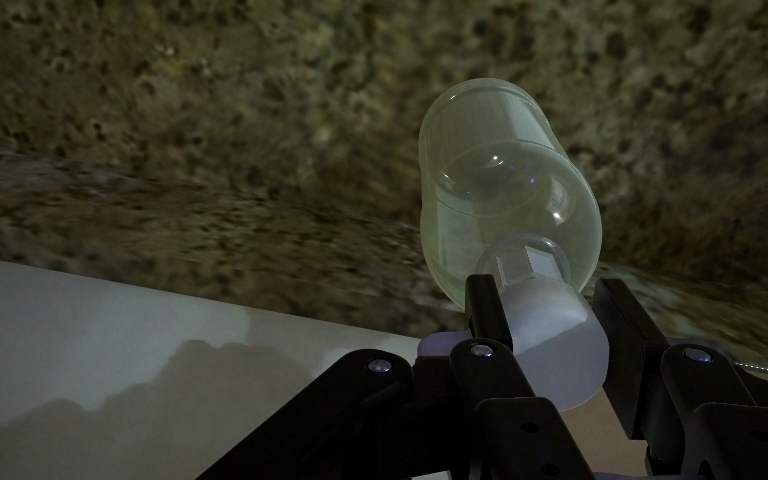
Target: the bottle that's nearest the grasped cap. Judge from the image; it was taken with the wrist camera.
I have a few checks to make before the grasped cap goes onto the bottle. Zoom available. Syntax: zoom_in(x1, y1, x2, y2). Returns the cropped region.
zoom_in(420, 200, 620, 400)
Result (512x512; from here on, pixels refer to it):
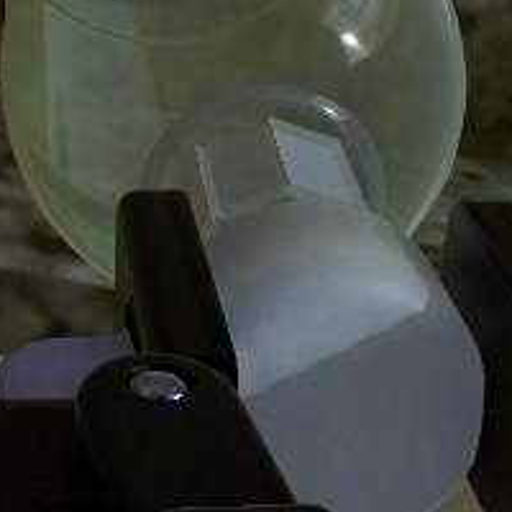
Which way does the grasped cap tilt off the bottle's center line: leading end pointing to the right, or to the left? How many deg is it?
Left, 2°
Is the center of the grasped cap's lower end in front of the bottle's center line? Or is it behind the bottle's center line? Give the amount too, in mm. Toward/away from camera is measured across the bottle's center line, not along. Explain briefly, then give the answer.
Leading end at (304, 330), bottle at (285, 276)
Gap along the axis ≈ 12.8 mm
Pushed straight on, it lands at (284, 264)
Its miss has a component of 12.6 px toward the viewer
Scale that way ≈ 7.98 px/mm
Offset = 12.6 / 7.98 = 1.6 mm
Answer: In front, 1.6 mm
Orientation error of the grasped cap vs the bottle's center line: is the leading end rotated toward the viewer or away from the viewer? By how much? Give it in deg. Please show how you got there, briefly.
If it were straight, the grasped cap would be seen about 35° from end-on
It's seen about 26° from end-on
Its rear end leans 35 - 26 = 9° toward the viewer, so its leading end points away from the viewer
Answer: Away, 9°
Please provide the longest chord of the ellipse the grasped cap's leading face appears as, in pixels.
285 px
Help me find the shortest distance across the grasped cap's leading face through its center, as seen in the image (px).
256 px
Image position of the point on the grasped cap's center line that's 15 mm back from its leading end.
(331, 397)
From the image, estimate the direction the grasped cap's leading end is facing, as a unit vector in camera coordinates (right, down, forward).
[0.05, -0.28, 0.96]
